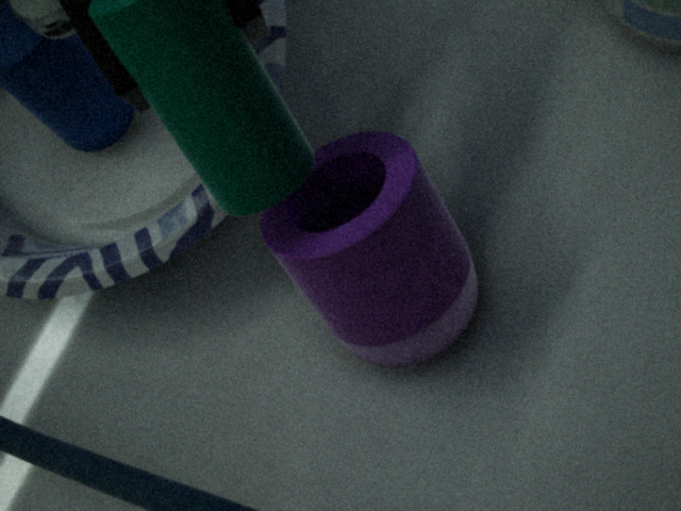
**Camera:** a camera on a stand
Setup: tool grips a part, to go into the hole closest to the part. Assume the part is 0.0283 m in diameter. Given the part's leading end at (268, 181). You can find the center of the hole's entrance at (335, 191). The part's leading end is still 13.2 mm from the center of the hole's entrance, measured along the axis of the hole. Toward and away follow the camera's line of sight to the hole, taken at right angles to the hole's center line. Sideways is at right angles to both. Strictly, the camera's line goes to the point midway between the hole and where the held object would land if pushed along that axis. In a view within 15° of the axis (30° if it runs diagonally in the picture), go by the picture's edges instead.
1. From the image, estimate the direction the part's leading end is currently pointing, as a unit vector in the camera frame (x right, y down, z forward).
[0.45, 0.72, 0.52]
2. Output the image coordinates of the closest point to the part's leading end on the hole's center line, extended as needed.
(312, 155)
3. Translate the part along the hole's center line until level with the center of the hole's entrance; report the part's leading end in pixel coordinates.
(292, 215)
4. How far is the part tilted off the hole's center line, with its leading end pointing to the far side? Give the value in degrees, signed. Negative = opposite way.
-6
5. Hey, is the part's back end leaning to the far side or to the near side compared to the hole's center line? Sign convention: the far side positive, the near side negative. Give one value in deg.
6
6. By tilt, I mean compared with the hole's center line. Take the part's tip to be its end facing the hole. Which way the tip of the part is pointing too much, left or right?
It points too much to the left.
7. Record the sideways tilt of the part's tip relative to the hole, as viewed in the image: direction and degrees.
Left, 2°
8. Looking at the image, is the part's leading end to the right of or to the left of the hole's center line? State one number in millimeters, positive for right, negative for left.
-13.2
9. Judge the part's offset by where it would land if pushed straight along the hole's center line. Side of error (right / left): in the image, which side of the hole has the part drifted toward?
Left
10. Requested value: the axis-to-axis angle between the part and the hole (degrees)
6
